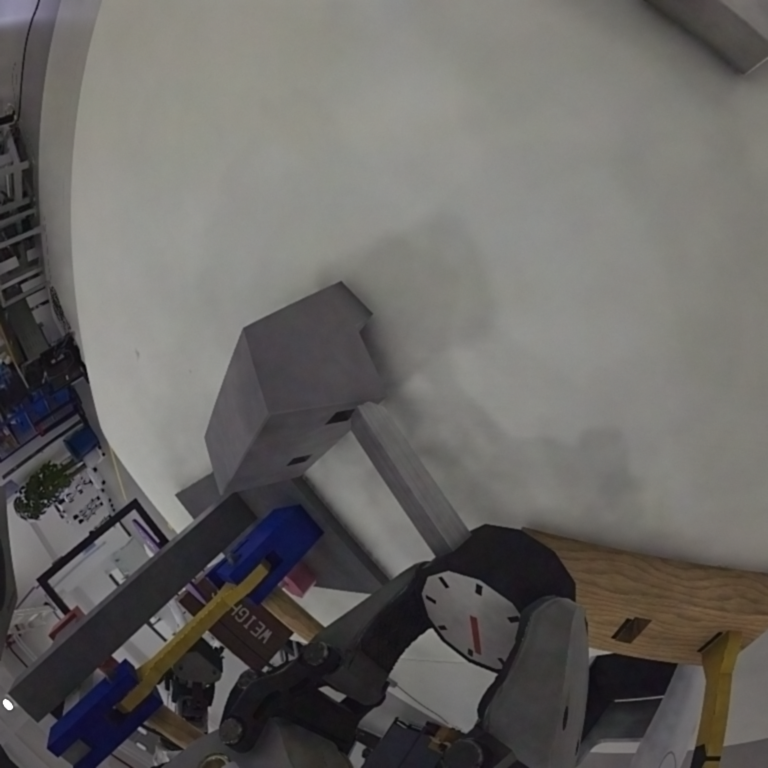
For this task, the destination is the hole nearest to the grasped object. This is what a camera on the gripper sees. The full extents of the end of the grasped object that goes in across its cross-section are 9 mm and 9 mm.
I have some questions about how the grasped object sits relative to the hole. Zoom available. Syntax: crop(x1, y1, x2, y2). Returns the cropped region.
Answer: crop(240, 330, 440, 530)
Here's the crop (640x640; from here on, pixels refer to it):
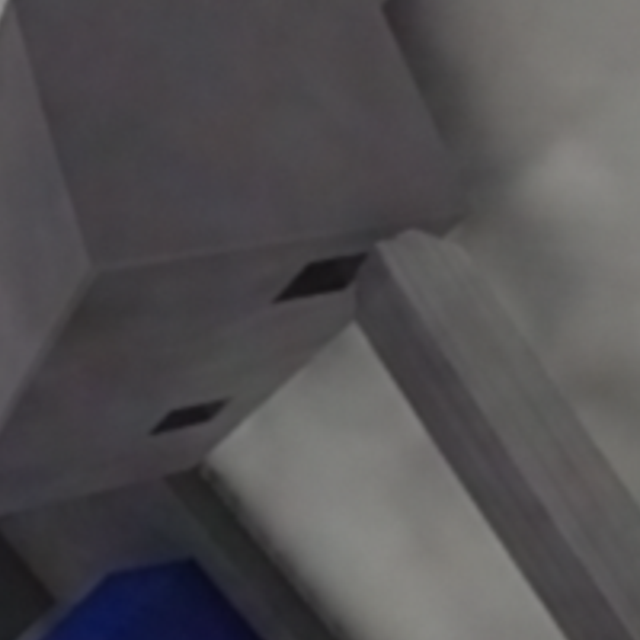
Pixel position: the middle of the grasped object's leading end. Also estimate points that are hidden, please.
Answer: [384, 249]
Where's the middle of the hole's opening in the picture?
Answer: [328, 276]
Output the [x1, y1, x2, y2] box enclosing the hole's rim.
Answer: [270, 248, 387, 304]
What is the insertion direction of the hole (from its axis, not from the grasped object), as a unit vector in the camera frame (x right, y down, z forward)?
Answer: [-0.40, -0.86, 0.33]
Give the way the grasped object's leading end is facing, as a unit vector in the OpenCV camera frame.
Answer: [-0.55, -0.79, 0.28]
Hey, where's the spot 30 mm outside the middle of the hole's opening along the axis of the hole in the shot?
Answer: [441, 544]
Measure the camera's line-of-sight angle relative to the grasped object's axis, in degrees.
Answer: 74.8 degrees
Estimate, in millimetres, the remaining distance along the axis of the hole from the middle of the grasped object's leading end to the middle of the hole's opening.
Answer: 2.9 mm
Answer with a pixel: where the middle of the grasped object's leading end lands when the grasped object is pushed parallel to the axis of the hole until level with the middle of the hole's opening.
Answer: [373, 222]
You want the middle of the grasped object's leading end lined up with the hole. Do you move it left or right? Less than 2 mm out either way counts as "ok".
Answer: left
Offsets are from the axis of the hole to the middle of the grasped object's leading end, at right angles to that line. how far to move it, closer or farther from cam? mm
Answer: farther, 10.5 mm
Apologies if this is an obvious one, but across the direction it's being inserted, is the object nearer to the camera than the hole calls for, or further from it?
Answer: nearer
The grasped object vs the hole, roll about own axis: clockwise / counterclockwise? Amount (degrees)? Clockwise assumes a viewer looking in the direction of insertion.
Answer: counterclockwise, 3.9 degrees
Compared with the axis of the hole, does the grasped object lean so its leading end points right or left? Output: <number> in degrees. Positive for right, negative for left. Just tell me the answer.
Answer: -9.8
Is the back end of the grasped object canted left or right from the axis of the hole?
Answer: right
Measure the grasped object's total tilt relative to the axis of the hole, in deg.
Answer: 9.9 degrees
